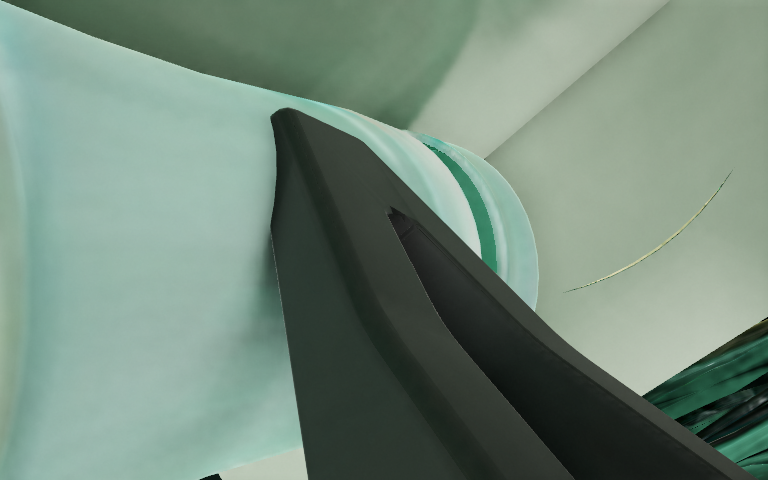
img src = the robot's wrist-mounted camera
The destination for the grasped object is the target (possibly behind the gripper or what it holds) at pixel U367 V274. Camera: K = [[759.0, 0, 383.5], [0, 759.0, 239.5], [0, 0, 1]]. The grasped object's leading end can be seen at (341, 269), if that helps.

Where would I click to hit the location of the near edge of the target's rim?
(494, 301)
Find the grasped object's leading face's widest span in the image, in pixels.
302 px
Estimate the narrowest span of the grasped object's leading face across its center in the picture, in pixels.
256 px
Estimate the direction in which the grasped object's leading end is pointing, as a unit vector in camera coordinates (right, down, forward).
[0.49, 0.02, 0.87]
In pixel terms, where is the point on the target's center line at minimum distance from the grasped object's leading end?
(330, 266)
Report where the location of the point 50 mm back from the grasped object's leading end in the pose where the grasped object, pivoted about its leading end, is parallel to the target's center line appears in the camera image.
(42, 204)
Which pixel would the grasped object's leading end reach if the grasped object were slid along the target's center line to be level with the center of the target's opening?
(378, 277)
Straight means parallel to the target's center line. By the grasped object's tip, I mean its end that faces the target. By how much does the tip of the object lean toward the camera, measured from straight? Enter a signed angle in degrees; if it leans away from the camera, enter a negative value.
-7°
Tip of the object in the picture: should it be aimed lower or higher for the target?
lower
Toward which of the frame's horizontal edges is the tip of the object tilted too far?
Toward the top edge
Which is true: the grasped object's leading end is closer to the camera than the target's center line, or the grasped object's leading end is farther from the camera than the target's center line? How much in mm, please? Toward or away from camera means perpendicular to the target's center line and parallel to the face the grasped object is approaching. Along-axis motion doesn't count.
Closer, 2 mm
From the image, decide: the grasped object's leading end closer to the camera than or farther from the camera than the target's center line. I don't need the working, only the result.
Closer
